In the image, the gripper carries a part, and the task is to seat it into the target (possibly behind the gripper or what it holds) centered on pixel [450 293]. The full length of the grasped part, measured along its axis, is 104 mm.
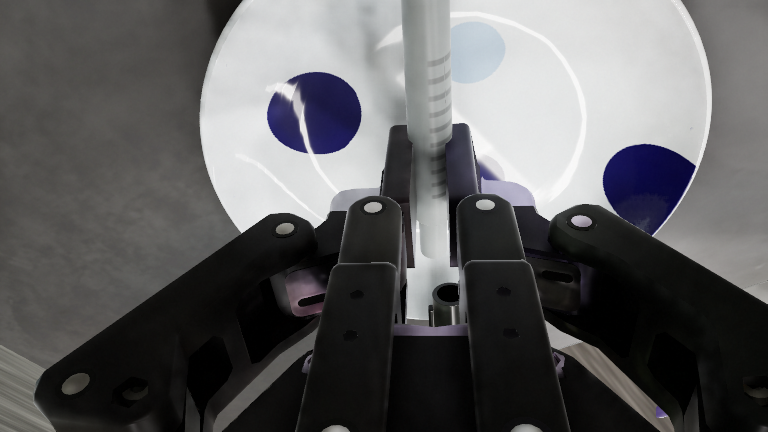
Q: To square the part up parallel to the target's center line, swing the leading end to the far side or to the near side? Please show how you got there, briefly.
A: If it were straight, the part would be seen about 54° from end-on
It's seen about 38° from end-on
Its tail end leans 54 - 38 = 16° to the near side, so its leading end points to the far side
=> Near side
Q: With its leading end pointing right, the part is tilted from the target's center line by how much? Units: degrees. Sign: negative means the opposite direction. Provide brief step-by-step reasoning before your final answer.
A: Leading end at [433, 248]
50 mm back along its center line: [429, 130]
If it were straight, that would be at [427, 102]
The difference has a component of 1.5 px right
At about 3.73 px/mm, that's 1.5 / 3.73 = 0.4 mm
Its tail end leans asin(0.4 / 50) = 0° that way
=> 0
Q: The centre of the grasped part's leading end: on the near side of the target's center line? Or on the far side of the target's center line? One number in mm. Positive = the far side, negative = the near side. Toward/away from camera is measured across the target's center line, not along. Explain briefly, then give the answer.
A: Leading end at [433, 248], target at [450, 293]
Gap along the axis ≈ 17.4 mm
Pushed straight in, it lands at [435, 289]
Its miss has a component of 4.0 px to the far side
Scale that way ≈ 1.93 px/mm
Offset = 4.0 / 1.93 = 2.1 mm
=> 2.1
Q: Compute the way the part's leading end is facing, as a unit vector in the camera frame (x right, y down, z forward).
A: [0.08, 0.65, 0.75]
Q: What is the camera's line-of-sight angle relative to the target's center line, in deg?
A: 50
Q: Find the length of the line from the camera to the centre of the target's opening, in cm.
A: 20.2 cm
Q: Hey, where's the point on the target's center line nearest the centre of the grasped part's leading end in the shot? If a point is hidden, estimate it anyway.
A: [449, 251]
